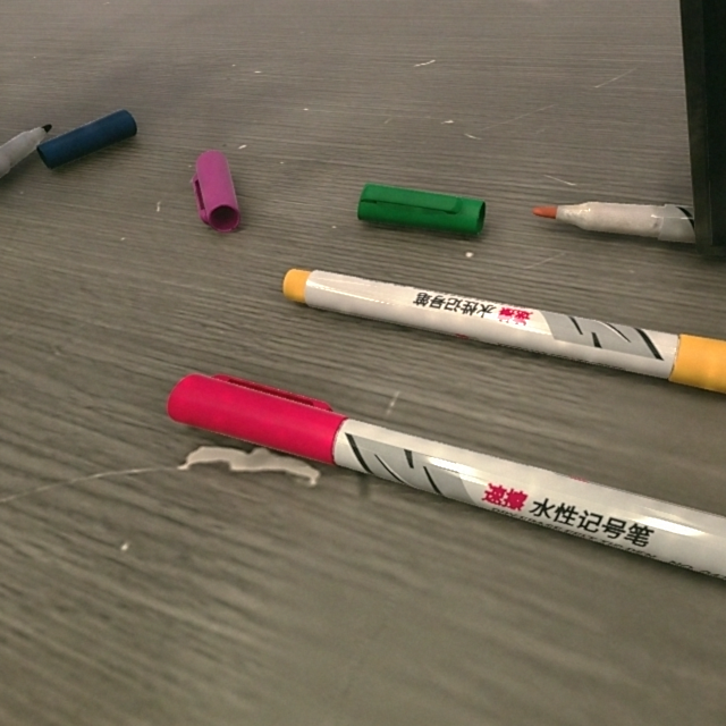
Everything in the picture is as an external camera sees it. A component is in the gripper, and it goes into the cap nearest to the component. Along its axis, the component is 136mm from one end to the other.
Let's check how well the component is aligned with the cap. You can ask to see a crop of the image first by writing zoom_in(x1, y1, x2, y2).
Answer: zoom_in(450, 130, 670, 350)
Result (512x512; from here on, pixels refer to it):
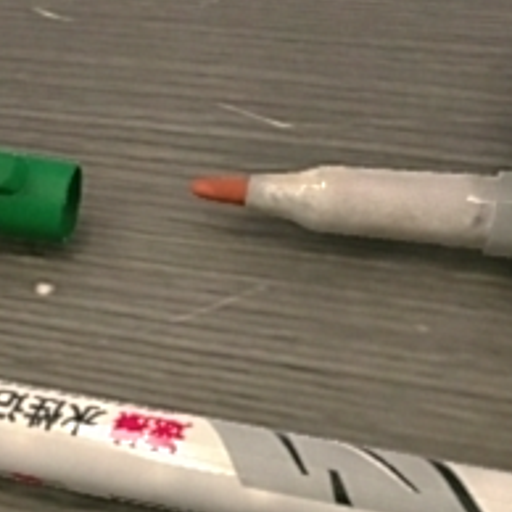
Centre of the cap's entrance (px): x=72, y=204
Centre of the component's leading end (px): x=190, y=187
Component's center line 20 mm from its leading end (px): x=351, y=201
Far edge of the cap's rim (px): x=79, y=204
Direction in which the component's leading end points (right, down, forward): [-0.93, -0.17, 0.32]
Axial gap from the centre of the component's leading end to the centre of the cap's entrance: 14 mm
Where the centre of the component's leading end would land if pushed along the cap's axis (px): x=87, y=174
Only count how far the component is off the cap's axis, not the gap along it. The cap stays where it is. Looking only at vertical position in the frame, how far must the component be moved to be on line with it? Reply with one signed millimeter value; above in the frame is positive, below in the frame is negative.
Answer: -4 mm
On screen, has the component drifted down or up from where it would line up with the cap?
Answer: Up
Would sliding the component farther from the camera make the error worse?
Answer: Yes
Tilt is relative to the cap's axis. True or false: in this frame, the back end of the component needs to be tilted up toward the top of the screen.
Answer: False
